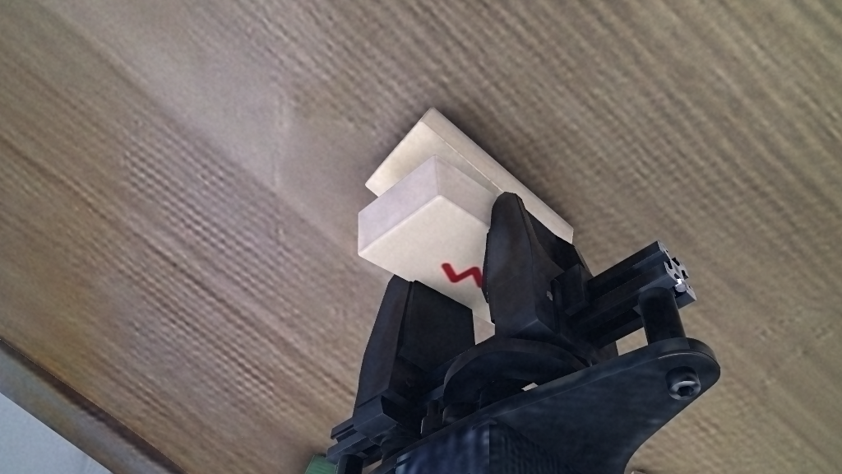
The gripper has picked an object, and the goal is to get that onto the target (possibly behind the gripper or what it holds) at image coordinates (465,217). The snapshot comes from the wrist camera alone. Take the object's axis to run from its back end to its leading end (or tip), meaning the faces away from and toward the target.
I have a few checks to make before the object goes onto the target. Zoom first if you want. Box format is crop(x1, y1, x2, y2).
crop(250, 0, 720, 470)
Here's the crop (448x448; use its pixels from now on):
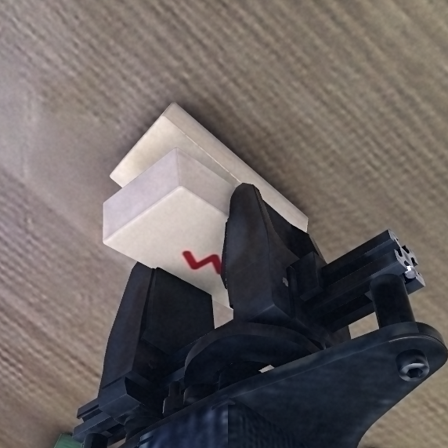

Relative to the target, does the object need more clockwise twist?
No.

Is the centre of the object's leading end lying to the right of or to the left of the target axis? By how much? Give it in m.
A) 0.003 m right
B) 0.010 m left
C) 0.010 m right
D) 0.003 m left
A

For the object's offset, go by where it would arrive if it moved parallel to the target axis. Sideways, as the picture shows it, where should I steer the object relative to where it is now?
Further left

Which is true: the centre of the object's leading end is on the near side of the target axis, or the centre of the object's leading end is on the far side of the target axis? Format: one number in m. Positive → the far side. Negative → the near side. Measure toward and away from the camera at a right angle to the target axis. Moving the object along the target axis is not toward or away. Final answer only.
-0.005

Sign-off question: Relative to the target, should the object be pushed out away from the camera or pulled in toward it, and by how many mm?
Out away from the camera, 5 mm

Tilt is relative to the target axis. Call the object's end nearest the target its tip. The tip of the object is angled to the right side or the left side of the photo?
It is angled to the left side.

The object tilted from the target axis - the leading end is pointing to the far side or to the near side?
Near side

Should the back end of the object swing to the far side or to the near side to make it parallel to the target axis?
Near side
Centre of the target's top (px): (205, 207)
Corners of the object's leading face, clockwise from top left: (102, 202), (175, 144), (310, 238), (238, 280)
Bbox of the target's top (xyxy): [107, 112, 308, 292]
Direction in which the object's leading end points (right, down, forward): [-0.06, -0.77, 0.64]
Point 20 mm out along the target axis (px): (191, 238)
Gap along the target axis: 0.016 m
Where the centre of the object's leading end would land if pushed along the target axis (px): (220, 198)
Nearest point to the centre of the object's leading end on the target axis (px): (195, 231)
